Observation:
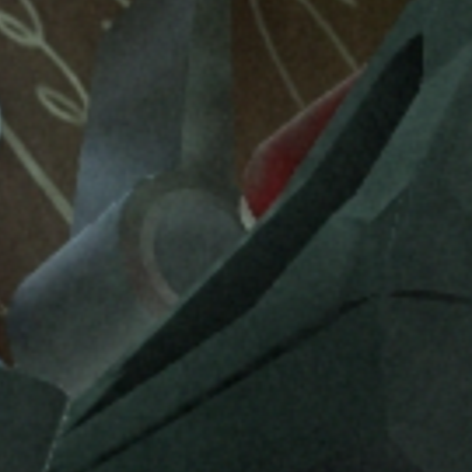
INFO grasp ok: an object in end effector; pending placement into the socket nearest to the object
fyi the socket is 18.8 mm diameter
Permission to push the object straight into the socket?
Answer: Not yet. Tilt the object's back end 3° away from the camera, pivoting on its leading end. Shift the object 3.7 mm towards the camera. Then slide it straight in.

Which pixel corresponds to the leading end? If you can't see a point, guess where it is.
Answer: (263, 214)

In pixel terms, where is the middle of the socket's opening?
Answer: (206, 256)

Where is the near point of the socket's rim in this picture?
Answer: (166, 284)

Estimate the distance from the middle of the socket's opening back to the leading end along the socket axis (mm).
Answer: 12.7 mm

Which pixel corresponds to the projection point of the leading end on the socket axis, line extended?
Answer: (249, 226)

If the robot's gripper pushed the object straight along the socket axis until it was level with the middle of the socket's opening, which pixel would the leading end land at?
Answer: (220, 245)
